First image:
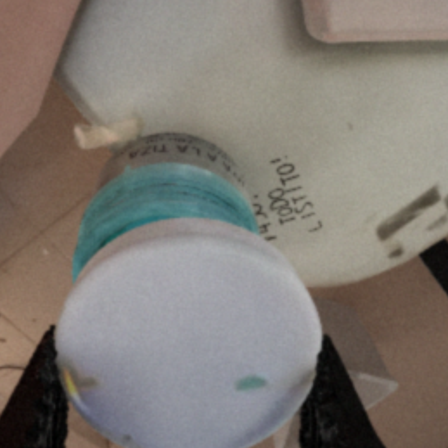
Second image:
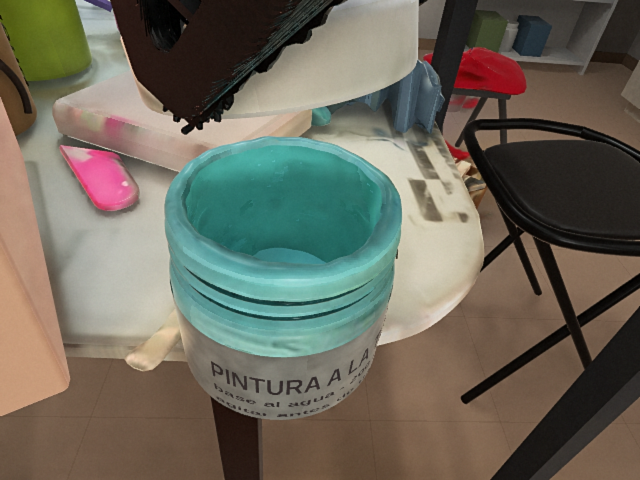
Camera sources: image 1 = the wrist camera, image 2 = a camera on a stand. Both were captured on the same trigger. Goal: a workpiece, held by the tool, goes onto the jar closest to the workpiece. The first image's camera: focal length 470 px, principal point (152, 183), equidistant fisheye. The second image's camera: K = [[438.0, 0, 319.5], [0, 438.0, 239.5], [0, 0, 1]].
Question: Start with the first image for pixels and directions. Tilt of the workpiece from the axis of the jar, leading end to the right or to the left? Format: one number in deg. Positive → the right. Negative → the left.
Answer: +0.3
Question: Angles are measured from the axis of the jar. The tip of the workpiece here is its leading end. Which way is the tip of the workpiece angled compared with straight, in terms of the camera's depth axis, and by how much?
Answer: Away from the camera, 13.0°
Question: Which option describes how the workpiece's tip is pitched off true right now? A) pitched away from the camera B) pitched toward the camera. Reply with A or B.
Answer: A
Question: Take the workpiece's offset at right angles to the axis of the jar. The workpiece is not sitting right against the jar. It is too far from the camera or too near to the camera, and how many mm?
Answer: Too near to the camera, by 8.1 mm.
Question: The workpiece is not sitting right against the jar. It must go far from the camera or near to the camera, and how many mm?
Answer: Far from the camera, by 8.1 mm.
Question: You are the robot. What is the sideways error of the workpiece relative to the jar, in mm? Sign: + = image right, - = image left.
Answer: +6.0 mm
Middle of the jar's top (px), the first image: (168, 293)
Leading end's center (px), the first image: (187, 335)
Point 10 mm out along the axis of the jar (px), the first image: (167, 311)
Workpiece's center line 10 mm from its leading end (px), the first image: (188, 354)
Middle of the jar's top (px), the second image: (287, 190)
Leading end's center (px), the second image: (279, 71)
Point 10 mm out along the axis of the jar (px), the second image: (288, 160)
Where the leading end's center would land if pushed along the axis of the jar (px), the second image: (278, 172)
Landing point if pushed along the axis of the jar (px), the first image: (186, 273)
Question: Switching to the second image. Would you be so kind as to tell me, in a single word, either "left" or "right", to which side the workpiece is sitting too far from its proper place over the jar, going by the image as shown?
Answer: left
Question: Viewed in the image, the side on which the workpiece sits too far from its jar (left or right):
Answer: Left
